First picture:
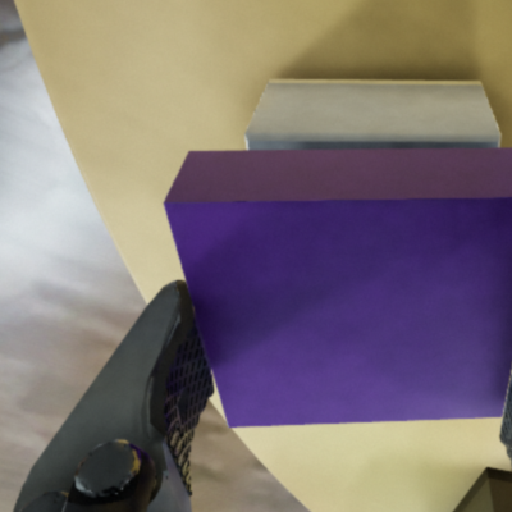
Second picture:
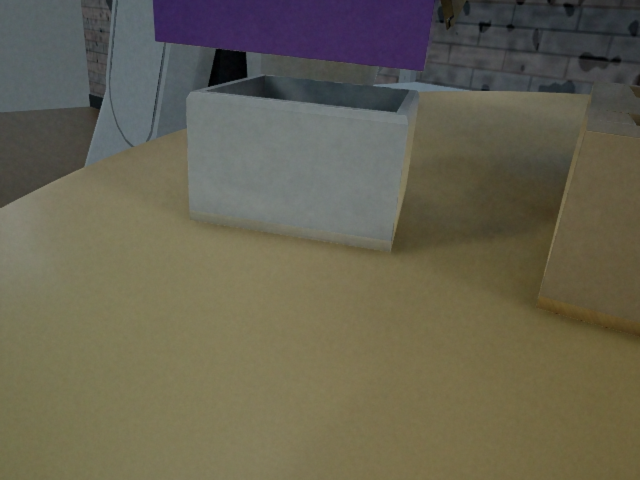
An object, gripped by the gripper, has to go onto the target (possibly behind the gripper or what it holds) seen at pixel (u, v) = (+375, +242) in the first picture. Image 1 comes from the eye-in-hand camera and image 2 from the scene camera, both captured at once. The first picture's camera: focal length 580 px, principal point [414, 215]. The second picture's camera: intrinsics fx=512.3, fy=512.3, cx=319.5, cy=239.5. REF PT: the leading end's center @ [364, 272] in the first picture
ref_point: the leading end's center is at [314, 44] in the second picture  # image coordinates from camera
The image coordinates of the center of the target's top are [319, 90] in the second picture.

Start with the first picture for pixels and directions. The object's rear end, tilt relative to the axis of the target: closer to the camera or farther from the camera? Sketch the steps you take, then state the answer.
If it were straight, the object would be seen about 39° from end-on
It's seen about 42° from end-on
Its rear end leans 42 - 39 = 3° farther from the camera, so its leading end points closer to the camera
=> farther

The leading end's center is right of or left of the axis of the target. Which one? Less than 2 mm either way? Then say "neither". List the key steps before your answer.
Leading end at [364, 272], target at [375, 242]
Gap along the axis ≈ 12.9 mm
Pushed straight on, it lands at [365, 239]
Its miss has a component of 10.1 px left
Scale that way ≈ 4.01 px/mm
Offset = 10.1 / 4.01 = 2.5 mm
=> left

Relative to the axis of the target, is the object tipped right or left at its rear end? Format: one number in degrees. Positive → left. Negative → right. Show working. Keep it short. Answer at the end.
Leading end at [364, 272]
10 mm back along its center line: [363, 303]
If it were straight, that would be at [362, 301]
The difference has a component of 0.8 px right
At about 4.62 px/mm, that's 0.8 / 4.62 = 0.2 mm
Its rear end leans asin(0.2 / 10) = 1° that way, so its leading end points left
=> -1
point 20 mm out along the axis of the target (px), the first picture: [374, 295]
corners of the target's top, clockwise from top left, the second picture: [186, 91], [259, 73], [419, 90], [409, 116]
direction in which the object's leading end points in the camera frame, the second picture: [-0.08, 0.89, 0.45]
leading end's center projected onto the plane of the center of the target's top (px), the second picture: [311, 89]
